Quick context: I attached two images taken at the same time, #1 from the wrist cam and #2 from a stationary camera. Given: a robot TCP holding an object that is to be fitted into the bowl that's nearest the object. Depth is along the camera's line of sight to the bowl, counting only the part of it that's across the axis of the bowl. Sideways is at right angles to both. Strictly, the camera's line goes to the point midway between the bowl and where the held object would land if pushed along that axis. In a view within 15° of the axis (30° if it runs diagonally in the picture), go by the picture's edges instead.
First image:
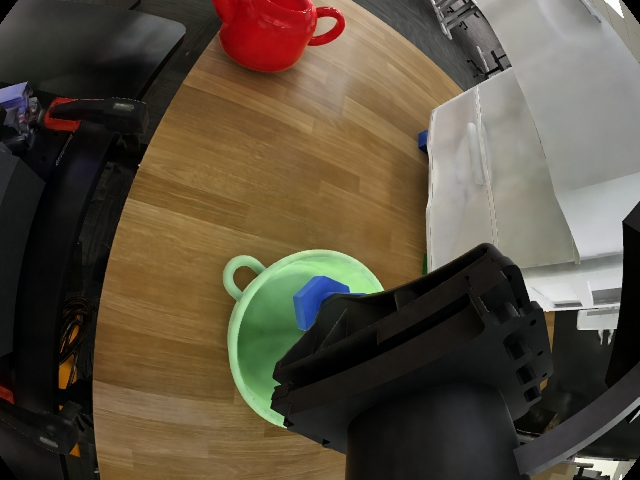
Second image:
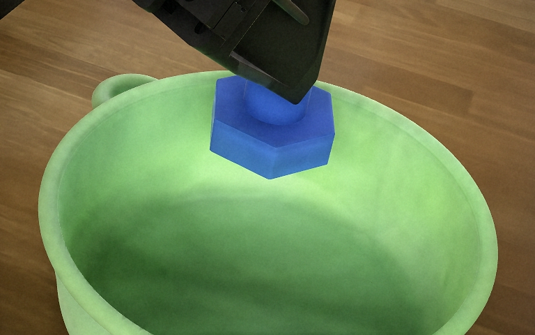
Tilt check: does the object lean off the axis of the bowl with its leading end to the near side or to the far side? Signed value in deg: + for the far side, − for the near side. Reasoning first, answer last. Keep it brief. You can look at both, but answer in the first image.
If it were straight, the object would be seen about 31° from end-on
It's seen about 31° from end-on
Its rear end leans 31 - 31 = 0°
Answer: 0
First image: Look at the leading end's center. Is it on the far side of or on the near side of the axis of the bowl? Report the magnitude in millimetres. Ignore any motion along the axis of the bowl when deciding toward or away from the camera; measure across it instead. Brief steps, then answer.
The first image: leading end at (319, 306), bowl at (326, 345)
The second image: leading end at (268, 137), bowl at (271, 198)
Let g be the gap along the axis, d the offset away from the first image's camera, and s the offset downward in the first image
s ≈ -28.8 mm
In the first image it looks -15.1 mm out along the axis: 0.56 g + 0.82 d + 0.1 s = -15.1
In the second image it looks 21.5 mm out along the axis: 0.76 g - 0.21 d - 0.62 s = 21.5
Solving: g = 0.6 mm, d = -15.3 mm
Answer: near side, 15.3 mm
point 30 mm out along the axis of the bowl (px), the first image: (348, 352)
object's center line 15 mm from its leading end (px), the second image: (275, 104)
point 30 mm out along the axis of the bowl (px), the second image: (285, 128)
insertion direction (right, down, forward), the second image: [-0.14, 0.76, 0.63]
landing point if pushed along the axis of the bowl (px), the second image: (268, 138)
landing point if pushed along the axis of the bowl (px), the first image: (318, 306)
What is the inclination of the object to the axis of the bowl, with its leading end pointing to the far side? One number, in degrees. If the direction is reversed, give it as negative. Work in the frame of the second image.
0
